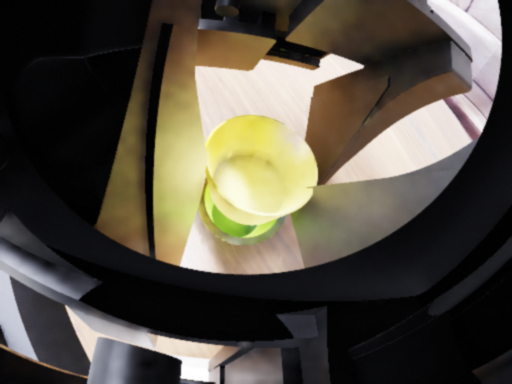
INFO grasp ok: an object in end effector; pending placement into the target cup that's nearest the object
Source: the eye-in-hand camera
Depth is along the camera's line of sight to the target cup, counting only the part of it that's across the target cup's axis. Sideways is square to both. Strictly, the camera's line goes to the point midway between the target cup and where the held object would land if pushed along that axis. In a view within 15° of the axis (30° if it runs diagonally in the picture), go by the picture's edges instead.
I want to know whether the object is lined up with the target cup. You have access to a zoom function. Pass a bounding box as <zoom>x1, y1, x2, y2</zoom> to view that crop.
<zoom>190, 130, 330, 270</zoom>
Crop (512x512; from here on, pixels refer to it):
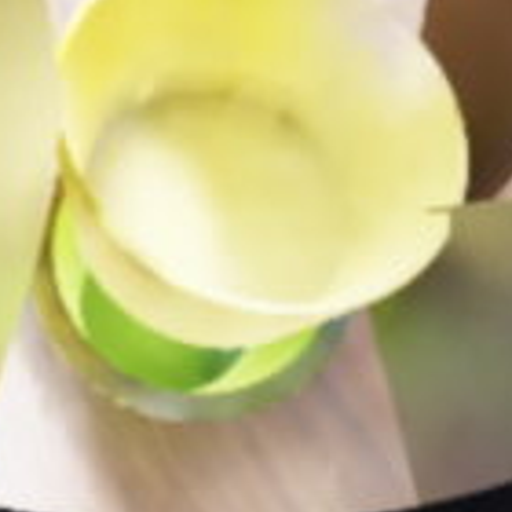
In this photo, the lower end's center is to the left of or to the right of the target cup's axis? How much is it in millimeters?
left, 0.4 mm
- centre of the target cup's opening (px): (197, 250)
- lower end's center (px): (216, 208)
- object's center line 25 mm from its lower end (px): (264, 117)
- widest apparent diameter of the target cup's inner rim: 284 px
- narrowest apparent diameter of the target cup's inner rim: 262 px
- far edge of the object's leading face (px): (270, 104)
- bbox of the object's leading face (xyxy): [68, 86, 352, 350]
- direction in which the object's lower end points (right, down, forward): [-0.26, 0.42, 0.87]
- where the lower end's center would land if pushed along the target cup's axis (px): (195, 247)
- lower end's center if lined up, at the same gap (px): (217, 211)
